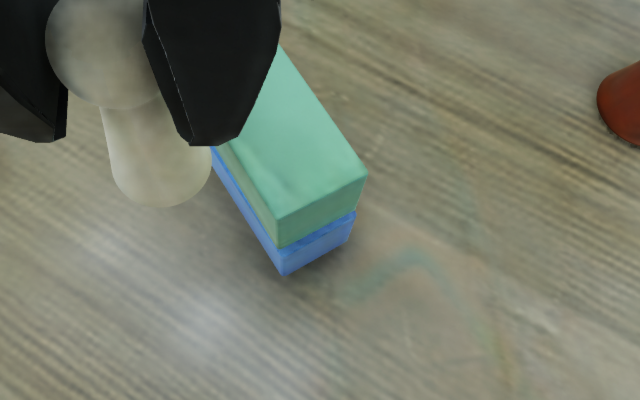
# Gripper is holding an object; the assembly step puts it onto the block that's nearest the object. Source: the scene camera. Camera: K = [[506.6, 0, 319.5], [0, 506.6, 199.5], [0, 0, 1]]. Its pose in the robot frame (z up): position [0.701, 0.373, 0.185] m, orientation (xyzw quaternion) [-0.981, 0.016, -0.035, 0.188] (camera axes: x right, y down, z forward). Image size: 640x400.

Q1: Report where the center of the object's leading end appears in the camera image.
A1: (162, 162)

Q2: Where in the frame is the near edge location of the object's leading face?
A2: (172, 207)

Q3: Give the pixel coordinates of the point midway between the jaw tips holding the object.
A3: (130, 86)

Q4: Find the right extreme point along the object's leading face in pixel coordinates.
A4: (211, 152)

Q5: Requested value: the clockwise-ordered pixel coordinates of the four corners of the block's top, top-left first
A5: (178, 63), (267, 24), (370, 172), (277, 223)

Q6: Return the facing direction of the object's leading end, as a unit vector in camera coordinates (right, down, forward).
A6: [-0.12, 0.32, 0.94]

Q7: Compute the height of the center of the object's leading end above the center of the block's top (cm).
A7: 0.37

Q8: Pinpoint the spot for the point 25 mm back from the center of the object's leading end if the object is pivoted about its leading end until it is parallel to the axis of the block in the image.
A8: (137, 112)

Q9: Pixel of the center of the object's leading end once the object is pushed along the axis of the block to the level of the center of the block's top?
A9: (166, 168)

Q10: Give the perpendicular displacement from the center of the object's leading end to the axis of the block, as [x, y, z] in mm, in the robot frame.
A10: [28.4, 16.1, 0.0]

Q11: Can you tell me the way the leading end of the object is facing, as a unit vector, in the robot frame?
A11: [-0.06, 0.05, -1.00]

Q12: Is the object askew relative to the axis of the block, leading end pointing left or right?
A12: left

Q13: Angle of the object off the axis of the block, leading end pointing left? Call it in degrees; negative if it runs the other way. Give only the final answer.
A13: +3

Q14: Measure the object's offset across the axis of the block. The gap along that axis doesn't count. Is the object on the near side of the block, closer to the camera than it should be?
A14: Yes

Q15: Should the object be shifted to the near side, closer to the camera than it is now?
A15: No

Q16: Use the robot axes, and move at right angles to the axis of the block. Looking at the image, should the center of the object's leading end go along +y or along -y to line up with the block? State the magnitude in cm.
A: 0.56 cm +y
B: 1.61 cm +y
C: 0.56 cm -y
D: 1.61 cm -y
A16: B

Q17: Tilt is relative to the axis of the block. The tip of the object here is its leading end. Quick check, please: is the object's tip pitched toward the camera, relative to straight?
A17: No

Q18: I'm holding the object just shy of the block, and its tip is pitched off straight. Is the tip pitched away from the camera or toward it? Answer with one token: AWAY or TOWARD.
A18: AWAY

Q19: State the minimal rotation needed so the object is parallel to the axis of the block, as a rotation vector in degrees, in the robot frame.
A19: [-3, -3, 0]
